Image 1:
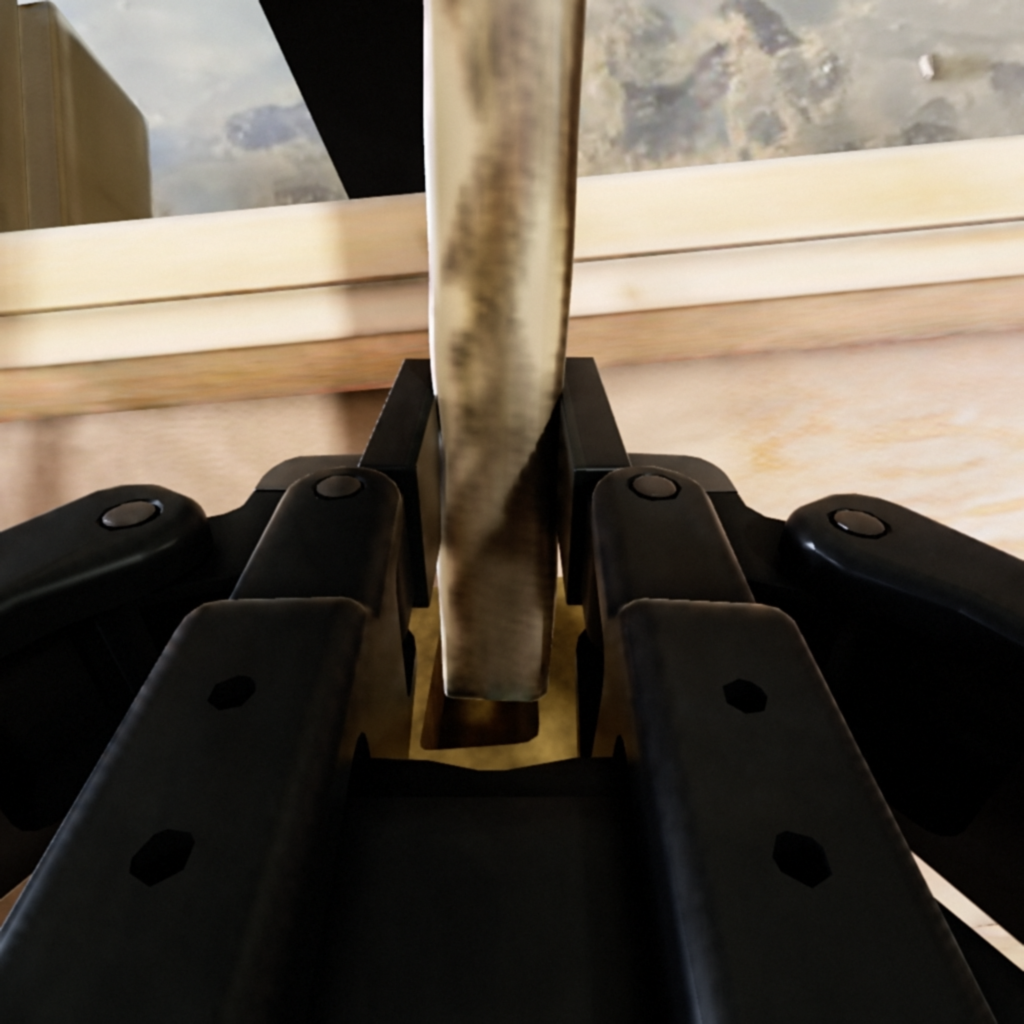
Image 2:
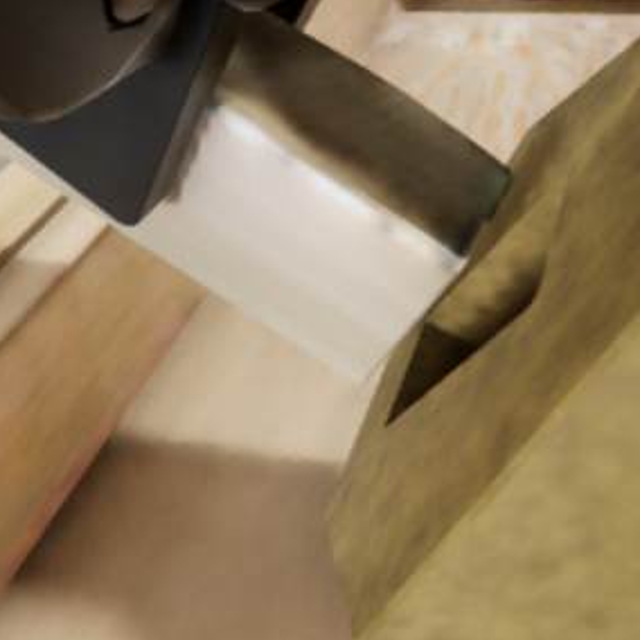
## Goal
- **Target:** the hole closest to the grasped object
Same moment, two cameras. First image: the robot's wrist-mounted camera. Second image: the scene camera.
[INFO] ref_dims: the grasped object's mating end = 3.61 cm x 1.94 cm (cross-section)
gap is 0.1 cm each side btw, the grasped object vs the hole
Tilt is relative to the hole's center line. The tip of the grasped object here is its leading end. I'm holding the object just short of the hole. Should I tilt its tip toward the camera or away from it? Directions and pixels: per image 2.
Away from the camera.
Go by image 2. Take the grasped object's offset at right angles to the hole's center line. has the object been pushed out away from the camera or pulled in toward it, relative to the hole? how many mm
pushed out away from the camera, 5.6 mm
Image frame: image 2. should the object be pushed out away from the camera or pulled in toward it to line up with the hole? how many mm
pulled in toward the camera, 5.6 mm
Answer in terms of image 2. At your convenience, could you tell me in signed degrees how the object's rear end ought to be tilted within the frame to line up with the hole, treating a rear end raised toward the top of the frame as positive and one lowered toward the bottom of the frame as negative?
-4°
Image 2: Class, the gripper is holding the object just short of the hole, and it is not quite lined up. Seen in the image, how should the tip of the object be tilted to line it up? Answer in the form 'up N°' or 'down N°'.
up 4°
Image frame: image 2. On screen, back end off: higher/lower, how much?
Higher, 4°
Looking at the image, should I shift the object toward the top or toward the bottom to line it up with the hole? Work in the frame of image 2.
Shift it toward the bottom of the image.
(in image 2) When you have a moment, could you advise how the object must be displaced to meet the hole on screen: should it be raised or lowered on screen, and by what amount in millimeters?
Lowered, 0.7 mm
